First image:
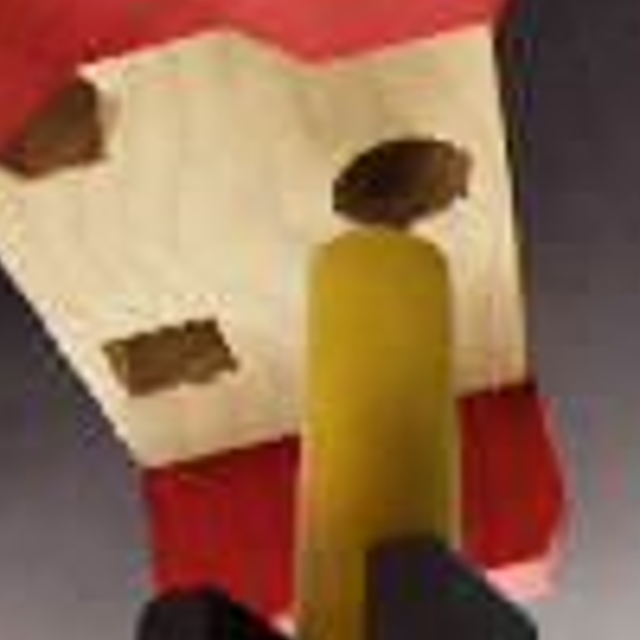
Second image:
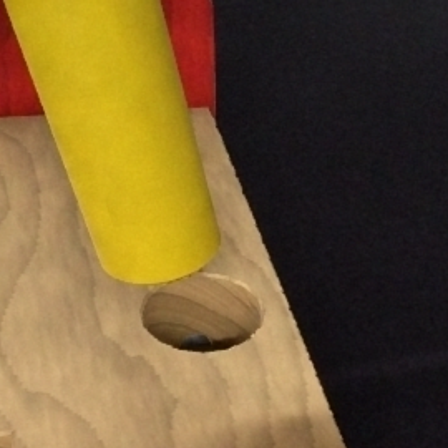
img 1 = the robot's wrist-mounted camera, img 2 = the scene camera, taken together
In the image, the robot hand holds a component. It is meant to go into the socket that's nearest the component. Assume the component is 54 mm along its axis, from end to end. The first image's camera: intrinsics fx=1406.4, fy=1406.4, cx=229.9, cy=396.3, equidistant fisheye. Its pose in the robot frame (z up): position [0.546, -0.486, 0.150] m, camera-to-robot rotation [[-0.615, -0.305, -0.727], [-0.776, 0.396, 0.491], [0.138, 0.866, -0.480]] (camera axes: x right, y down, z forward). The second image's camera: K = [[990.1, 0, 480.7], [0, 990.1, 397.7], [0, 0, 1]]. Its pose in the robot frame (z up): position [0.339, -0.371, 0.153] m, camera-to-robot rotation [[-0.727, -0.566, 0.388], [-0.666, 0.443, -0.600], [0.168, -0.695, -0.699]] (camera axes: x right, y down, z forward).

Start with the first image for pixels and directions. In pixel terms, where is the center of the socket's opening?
[403, 184]

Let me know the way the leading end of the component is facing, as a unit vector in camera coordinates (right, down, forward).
[0.05, -0.86, 0.52]

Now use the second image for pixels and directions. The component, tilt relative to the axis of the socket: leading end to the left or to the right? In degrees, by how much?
Right, 11°

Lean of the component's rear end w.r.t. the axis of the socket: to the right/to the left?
Left

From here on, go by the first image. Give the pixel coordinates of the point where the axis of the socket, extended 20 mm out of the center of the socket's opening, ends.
[441, 335]

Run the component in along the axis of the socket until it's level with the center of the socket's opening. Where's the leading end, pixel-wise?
[360, 190]

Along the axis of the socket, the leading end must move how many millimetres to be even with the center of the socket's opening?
10.2 mm

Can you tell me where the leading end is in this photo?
[378, 265]

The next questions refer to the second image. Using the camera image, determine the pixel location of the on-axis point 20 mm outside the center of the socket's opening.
[198, 191]

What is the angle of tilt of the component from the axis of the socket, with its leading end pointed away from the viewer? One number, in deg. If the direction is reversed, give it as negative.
-3

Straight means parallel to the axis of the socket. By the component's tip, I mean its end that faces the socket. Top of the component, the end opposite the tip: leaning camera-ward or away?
Away

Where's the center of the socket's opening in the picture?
[203, 311]

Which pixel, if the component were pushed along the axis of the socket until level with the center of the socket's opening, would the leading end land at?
[166, 311]

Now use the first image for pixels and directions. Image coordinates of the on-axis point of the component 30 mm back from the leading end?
[379, 515]

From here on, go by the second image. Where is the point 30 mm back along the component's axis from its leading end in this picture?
[94, 32]

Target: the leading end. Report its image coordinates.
[162, 252]
